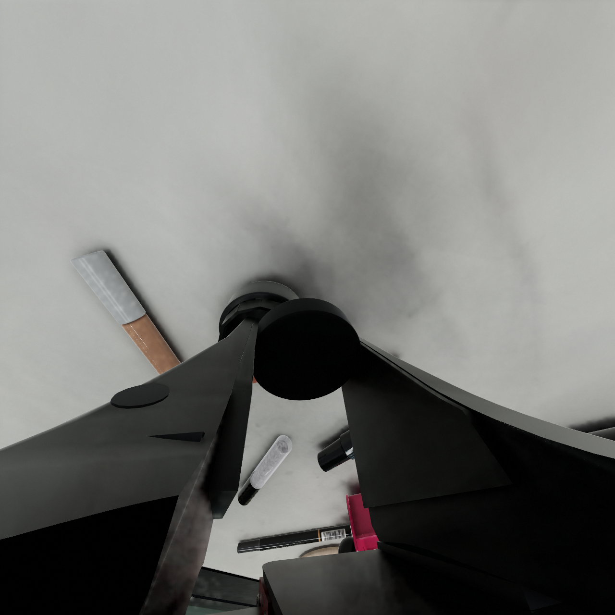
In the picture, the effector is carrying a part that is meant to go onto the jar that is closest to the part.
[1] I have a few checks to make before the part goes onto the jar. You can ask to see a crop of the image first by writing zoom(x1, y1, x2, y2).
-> zoom(150, 210, 400, 460)
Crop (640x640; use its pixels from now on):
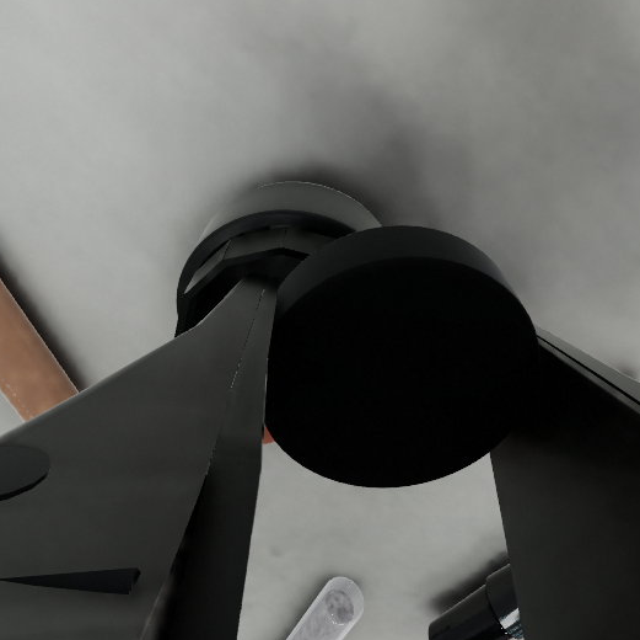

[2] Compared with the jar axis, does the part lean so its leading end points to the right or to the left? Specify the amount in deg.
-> 3.9° left

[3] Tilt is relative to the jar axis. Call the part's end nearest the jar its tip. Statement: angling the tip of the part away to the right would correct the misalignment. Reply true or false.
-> true
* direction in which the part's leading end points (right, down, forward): [-0.14, -0.44, 0.89]
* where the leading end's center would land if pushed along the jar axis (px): (392, 328)
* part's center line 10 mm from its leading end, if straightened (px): (396, 376)

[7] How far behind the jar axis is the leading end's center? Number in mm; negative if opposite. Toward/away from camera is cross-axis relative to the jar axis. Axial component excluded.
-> -4.8
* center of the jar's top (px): (285, 345)
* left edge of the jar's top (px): (173, 341)
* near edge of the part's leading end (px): (405, 223)
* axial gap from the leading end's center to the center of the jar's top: 4.3 mm
